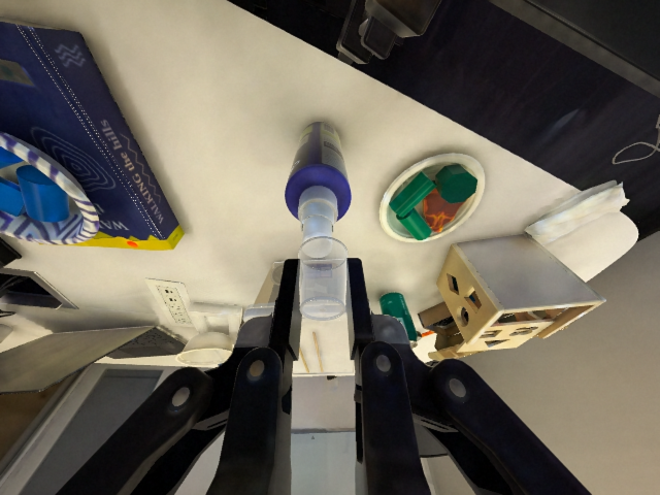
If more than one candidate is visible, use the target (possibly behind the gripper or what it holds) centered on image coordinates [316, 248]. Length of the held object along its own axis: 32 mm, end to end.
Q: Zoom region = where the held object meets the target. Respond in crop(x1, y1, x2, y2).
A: crop(270, 220, 390, 340)
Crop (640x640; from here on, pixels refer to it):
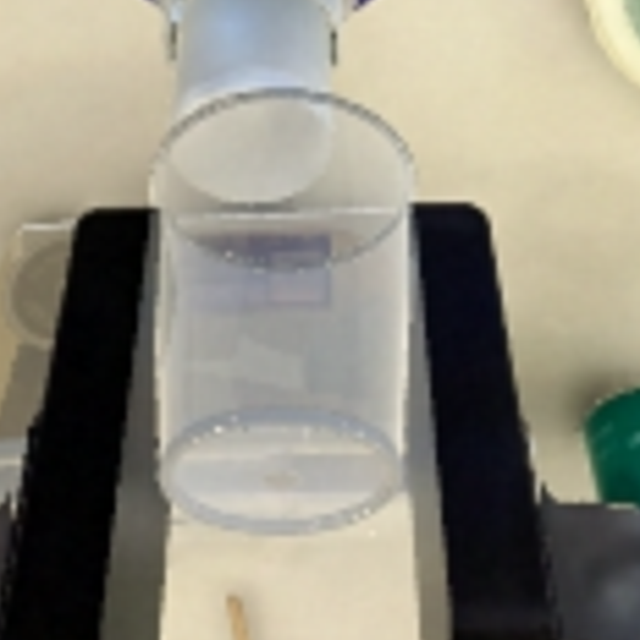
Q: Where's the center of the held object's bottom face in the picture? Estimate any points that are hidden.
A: (284, 184)
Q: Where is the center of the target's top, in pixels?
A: (250, 150)
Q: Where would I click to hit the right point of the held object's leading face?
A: (415, 186)
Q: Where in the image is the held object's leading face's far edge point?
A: (281, 267)
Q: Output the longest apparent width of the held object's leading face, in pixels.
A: 264 px
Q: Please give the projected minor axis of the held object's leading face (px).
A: 181 px
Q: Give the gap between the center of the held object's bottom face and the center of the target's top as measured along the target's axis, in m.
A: 0.0075 m
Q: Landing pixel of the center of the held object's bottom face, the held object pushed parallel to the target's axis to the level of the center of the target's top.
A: (283, 132)
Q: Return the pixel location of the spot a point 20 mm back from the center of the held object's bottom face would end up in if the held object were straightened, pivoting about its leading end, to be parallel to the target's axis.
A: (284, 355)
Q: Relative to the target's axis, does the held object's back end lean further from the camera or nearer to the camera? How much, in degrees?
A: 0°
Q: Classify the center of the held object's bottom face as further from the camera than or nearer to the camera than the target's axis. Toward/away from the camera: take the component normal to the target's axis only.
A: Nearer
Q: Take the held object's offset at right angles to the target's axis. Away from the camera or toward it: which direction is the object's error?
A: Toward the camera.
